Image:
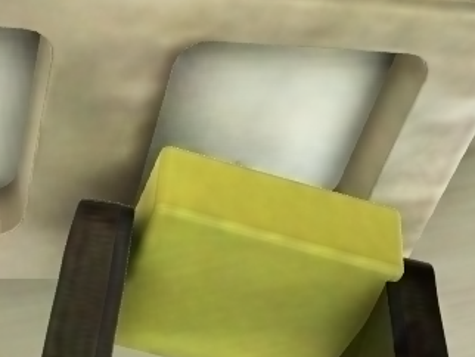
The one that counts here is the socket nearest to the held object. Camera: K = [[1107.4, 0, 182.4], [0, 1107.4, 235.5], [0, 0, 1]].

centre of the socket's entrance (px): [274, 151]
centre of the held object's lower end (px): [245, 245]
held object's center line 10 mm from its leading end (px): [241, 304]
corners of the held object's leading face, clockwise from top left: [163, 139], [403, 206], [312, 332], [103, 279]
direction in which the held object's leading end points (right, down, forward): [0.08, -0.76, 0.65]
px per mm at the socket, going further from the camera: 5.0
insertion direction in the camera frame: [-0.19, -0.73, 0.65]
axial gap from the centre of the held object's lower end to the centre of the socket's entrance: 12.1 mm
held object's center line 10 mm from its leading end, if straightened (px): [262, 302]
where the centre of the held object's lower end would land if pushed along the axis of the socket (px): [225, 181]
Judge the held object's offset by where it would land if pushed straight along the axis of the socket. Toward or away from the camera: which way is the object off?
Away from the camera
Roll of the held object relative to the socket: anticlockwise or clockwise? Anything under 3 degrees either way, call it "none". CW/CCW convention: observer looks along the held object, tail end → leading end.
clockwise
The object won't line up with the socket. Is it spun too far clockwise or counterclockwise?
It's spun 4° too far clockwise.
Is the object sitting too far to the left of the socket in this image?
Yes
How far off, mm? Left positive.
7.8 mm
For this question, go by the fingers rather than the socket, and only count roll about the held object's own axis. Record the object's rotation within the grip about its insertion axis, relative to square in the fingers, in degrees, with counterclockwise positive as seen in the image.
-8°
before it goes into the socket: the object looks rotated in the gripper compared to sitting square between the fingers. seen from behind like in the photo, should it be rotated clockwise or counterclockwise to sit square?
counterclockwise
